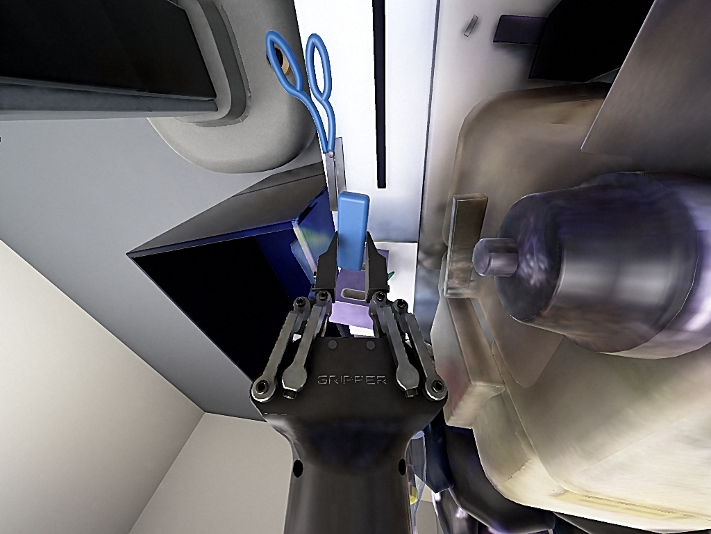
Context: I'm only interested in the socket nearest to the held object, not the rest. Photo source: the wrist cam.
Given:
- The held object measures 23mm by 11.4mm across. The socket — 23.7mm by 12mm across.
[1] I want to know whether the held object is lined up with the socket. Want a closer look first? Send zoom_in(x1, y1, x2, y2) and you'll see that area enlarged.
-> zoom_in(270, 160, 430, 320)
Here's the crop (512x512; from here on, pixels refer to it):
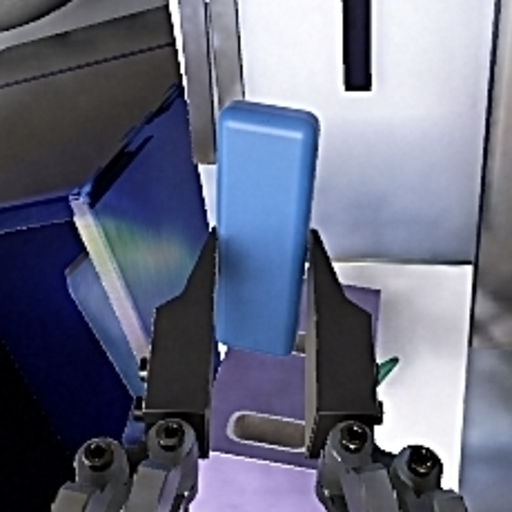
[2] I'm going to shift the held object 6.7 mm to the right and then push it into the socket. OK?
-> No. Roll the held object 2° anticlockwise, as seen from its rear end. Then make that move, and push it straight in.
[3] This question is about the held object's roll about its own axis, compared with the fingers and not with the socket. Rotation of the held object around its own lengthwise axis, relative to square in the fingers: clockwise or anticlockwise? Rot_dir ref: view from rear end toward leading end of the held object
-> Clockwise
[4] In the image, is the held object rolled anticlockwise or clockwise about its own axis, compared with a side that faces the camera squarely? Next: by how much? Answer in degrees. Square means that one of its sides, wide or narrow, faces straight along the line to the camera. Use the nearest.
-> Clockwise, 11°
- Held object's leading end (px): (256, 345)
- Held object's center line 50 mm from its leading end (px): (266, 182)
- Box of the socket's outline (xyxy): [232, 414, 309, 448]
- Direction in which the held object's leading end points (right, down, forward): [-0.06, 0.78, 0.63]
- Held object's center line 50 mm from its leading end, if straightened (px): (271, 180)
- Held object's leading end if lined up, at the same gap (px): (280, 347)
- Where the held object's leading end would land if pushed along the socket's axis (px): (249, 429)
